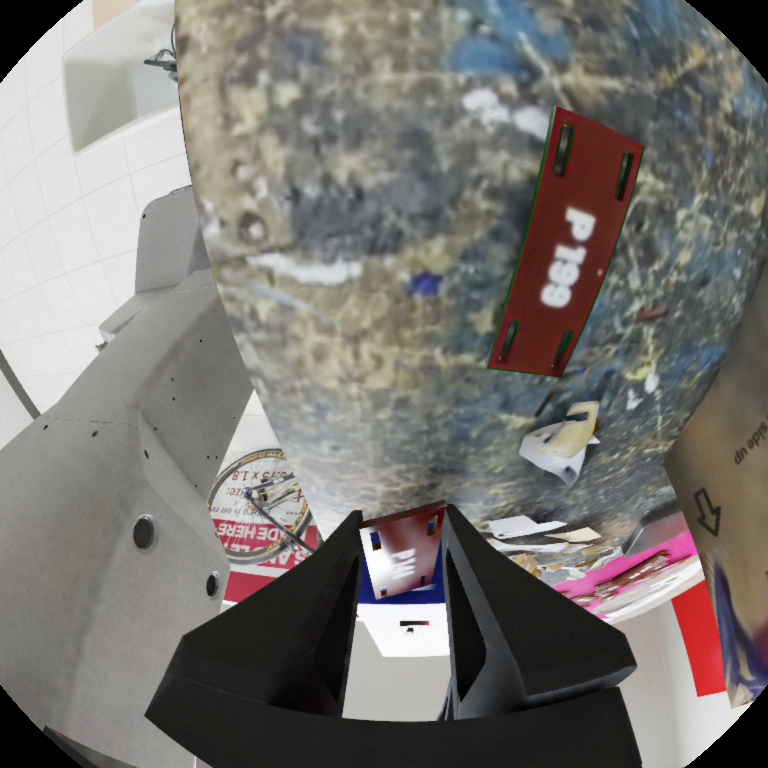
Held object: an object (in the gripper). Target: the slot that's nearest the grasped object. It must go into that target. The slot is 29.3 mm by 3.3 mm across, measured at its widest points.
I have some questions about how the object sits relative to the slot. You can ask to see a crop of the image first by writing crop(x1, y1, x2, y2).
crop(350, 500, 490, 640)
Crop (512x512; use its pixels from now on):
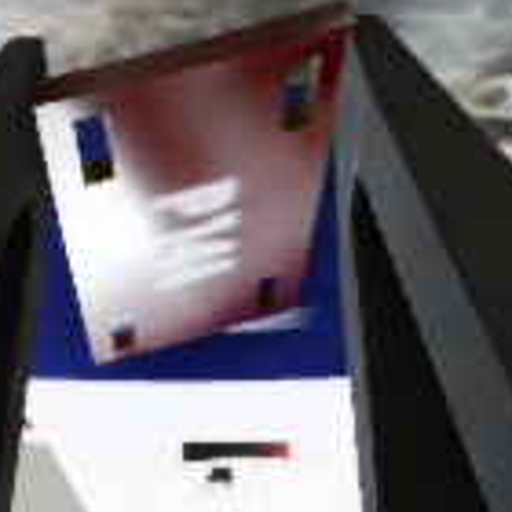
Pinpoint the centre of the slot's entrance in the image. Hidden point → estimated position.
[212, 320]
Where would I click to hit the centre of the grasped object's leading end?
[193, 330]
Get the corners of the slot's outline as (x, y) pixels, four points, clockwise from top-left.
[108, 308], [315, 306], [316, 328], [107, 330]
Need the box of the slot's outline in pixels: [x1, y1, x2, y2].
[107, 306, 316, 330]
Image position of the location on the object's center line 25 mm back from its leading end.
[193, 271]
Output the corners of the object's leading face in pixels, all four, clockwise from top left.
[90, 347], [288, 293], [294, 309], [95, 364]
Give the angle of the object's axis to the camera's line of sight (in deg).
17°
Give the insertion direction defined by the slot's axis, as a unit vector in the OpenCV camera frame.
[0.03, 0.76, 0.65]
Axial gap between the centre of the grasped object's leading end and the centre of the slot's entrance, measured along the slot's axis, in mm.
2.6 mm
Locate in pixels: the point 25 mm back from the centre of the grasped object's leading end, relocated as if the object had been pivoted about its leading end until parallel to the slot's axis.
[196, 280]
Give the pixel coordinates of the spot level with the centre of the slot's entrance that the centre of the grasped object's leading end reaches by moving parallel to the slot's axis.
[193, 334]
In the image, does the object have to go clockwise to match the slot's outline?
Yes.
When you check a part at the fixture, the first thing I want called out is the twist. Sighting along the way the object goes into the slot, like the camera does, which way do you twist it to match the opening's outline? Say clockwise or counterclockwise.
clockwise
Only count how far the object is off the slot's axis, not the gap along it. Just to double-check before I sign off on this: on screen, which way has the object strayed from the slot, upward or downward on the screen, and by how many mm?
Downward, 2.1 mm
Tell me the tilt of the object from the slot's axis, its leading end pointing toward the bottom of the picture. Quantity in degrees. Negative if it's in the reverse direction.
+3
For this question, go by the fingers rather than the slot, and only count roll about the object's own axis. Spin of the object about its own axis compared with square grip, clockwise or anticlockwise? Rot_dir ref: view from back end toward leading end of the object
anticlockwise
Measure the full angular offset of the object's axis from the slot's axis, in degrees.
3°
